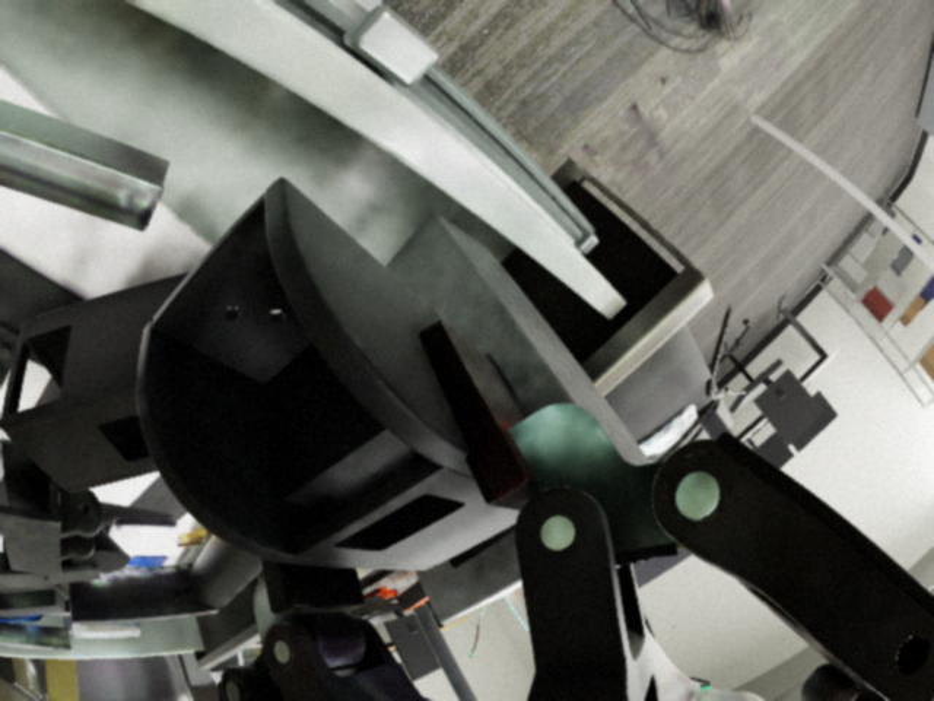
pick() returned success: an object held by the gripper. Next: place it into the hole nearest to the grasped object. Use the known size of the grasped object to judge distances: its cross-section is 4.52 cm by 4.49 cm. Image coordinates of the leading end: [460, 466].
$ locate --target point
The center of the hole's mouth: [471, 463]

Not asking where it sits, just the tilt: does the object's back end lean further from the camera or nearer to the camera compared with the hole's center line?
Nearer
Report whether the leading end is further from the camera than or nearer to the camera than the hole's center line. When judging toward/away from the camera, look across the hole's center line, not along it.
Nearer
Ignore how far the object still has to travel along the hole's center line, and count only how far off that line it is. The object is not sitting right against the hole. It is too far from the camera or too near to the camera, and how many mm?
Too near to the camera, by 1.0 mm.
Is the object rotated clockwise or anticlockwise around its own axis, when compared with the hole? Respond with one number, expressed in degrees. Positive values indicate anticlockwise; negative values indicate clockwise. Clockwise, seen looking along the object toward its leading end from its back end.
-2.2
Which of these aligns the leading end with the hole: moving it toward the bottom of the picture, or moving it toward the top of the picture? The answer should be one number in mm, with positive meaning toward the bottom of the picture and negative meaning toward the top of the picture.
-0.9
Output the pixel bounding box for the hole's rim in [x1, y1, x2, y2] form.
[393, 351, 576, 569]
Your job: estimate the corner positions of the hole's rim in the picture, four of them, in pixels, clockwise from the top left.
[393, 442], [488, 351], [576, 486], [453, 569]
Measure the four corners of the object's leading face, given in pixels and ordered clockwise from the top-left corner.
[379, 440], [492, 362], [565, 495], [425, 571]
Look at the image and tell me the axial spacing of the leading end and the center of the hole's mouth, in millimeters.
6.7 mm
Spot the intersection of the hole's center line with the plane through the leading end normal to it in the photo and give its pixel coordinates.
[457, 463]
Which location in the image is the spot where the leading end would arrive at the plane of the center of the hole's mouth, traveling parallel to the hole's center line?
[473, 466]
